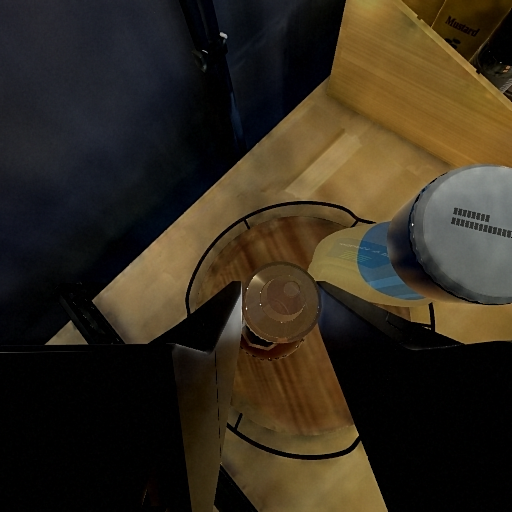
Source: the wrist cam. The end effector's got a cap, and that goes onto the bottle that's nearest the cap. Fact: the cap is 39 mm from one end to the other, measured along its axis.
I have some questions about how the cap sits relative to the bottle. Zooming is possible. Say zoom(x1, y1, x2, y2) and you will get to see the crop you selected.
zoom(190, 230, 330, 370)
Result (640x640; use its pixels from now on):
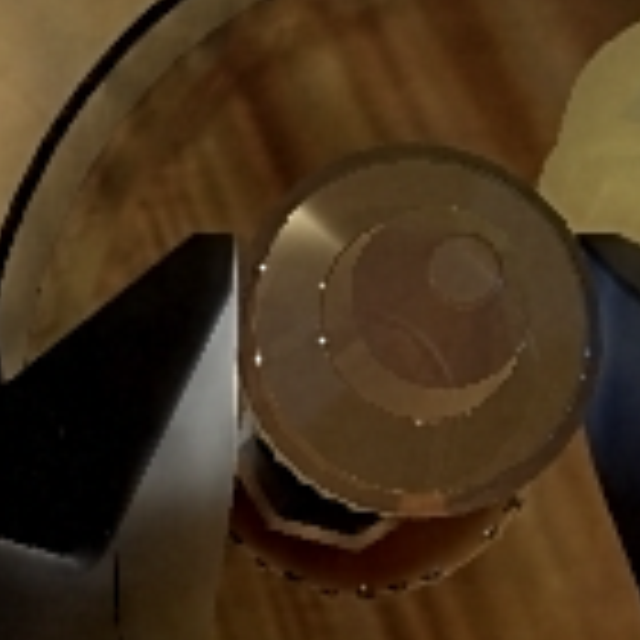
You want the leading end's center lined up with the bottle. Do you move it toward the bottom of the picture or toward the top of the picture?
down
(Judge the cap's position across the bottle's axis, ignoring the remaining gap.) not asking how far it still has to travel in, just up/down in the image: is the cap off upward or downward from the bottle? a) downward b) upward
b
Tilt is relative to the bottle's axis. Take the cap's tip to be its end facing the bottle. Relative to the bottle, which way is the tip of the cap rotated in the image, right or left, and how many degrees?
Left, 8 degrees
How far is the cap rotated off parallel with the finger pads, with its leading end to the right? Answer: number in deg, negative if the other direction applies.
0
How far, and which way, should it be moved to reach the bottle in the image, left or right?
7.2 mm left
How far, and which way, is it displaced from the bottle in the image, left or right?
7.2 mm right
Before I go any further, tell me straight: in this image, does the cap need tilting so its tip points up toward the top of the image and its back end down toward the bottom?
Yes
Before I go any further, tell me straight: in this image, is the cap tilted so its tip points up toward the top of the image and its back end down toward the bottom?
No
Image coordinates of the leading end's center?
[398, 343]
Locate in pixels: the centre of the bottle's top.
[336, 430]
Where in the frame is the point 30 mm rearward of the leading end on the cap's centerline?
[444, 292]
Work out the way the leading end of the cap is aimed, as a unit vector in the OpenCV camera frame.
[-0.03, 0.30, 0.95]
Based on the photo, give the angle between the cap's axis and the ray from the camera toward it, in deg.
9°
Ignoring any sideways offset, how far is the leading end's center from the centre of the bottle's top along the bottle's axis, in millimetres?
Hard to tell from nearly end-on: probably 10 to 24 mm. A look from the side would settle it.
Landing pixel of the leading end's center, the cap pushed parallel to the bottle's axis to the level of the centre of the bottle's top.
[402, 339]
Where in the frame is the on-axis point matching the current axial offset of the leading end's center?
[321, 450]
